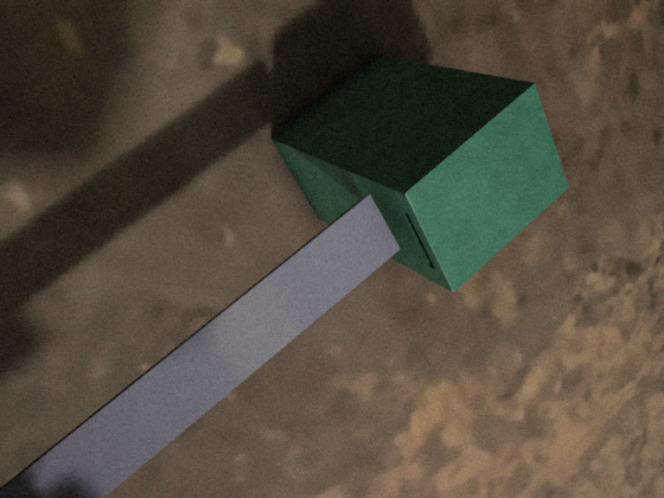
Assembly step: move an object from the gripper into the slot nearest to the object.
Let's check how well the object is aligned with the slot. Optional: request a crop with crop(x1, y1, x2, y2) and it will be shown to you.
crop(140, 90, 480, 430)
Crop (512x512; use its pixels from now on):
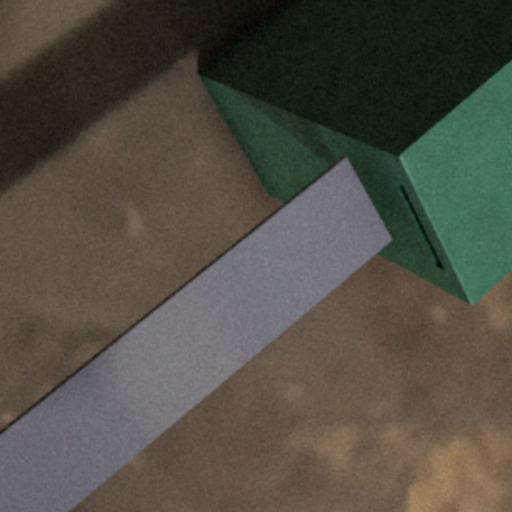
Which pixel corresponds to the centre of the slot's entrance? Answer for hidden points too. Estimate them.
(419, 227)
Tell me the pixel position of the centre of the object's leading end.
(368, 198)
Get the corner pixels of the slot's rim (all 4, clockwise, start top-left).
(393, 181), (402, 185), (445, 271), (435, 266)
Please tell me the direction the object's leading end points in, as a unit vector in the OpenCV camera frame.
[0.75, -0.61, 0.25]
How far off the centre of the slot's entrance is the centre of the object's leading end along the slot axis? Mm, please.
4.4 mm
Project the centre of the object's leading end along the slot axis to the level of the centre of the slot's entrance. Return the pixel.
(386, 183)
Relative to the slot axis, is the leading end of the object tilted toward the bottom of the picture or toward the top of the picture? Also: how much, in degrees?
Down, 1°
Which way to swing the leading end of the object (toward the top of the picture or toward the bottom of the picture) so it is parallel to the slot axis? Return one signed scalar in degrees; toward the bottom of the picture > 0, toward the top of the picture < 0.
-1
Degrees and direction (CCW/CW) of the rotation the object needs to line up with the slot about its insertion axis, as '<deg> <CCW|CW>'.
5 CW
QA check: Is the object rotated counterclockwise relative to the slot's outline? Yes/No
Yes
